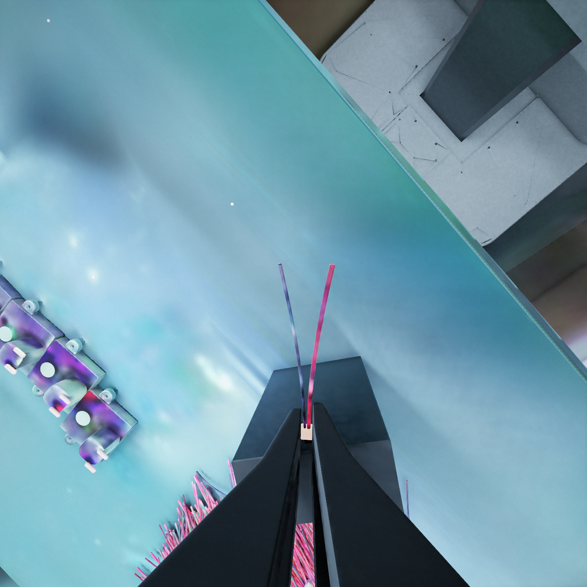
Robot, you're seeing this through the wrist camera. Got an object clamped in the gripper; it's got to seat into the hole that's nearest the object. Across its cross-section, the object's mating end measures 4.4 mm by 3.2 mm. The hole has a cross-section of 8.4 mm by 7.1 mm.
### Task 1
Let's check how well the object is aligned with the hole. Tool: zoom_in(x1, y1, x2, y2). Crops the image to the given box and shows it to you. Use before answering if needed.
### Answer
zoom_in(250, 360, 380, 490)
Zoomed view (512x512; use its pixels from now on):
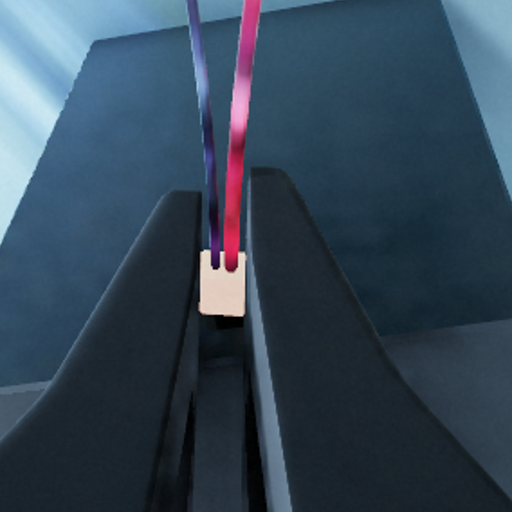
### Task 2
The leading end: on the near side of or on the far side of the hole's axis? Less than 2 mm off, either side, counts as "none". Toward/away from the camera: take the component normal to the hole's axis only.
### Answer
none
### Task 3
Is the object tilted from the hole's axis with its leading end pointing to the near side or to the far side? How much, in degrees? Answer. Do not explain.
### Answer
far side, 33.3°
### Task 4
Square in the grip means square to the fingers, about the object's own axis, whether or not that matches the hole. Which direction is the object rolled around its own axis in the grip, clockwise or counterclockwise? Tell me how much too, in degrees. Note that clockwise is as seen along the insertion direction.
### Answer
clockwise, 1.5°
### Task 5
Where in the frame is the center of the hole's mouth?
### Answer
[252, 303]
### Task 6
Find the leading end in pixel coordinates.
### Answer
[223, 300]
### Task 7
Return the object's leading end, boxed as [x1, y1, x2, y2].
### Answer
[198, 281, 248, 318]
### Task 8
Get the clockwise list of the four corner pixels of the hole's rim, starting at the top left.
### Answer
[210, 288], [297, 276], [297, 319], [204, 332]
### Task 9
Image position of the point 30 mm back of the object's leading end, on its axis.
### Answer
[226, 97]
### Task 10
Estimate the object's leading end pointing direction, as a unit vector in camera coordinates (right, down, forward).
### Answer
[0.02, 0.79, 0.61]
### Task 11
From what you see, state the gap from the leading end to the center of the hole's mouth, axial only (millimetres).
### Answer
1.0 mm
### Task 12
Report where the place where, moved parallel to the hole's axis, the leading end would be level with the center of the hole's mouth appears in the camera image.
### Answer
[225, 310]
